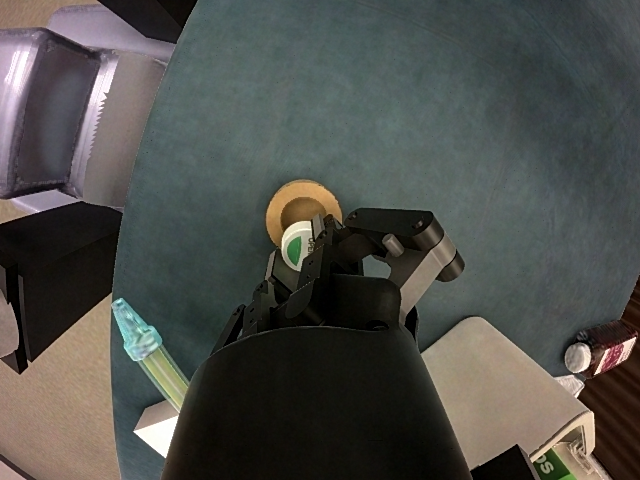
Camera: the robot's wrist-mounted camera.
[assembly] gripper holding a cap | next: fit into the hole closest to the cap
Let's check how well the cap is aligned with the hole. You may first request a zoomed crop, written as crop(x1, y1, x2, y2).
crop(220, 160, 350, 290)
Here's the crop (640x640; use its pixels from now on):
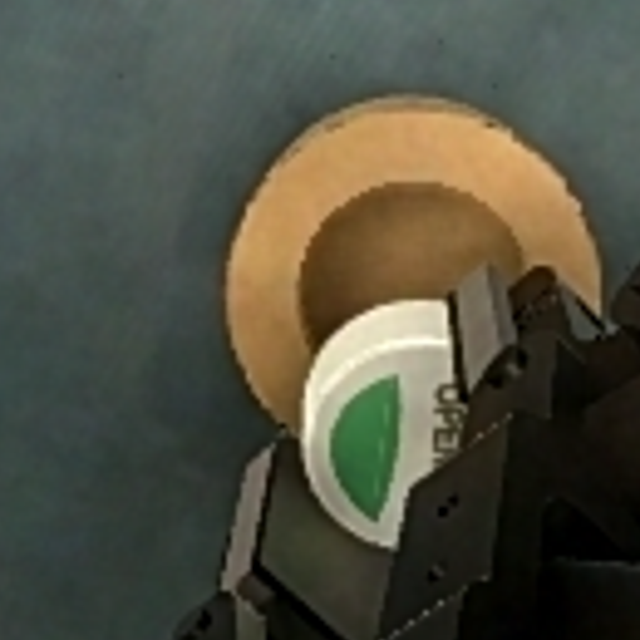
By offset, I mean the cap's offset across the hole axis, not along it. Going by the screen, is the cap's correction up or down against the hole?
The correction is up on the screen.
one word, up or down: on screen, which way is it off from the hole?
down
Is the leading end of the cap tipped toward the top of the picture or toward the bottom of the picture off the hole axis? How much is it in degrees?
Up, 9°
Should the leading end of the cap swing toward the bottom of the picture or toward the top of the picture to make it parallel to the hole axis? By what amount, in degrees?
Down, 9°
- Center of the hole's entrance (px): (413, 297)
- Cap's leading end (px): (418, 407)
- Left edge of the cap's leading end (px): (304, 409)
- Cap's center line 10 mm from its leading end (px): (420, 438)
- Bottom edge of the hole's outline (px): (415, 411)
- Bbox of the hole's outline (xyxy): [296, 180, 531, 410]
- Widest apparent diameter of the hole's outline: 235 px
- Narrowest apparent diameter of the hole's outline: 229 px
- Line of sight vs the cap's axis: 24°
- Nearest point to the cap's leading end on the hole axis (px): (414, 303)
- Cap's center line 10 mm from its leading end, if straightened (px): (420, 427)
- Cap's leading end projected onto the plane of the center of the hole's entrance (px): (417, 399)
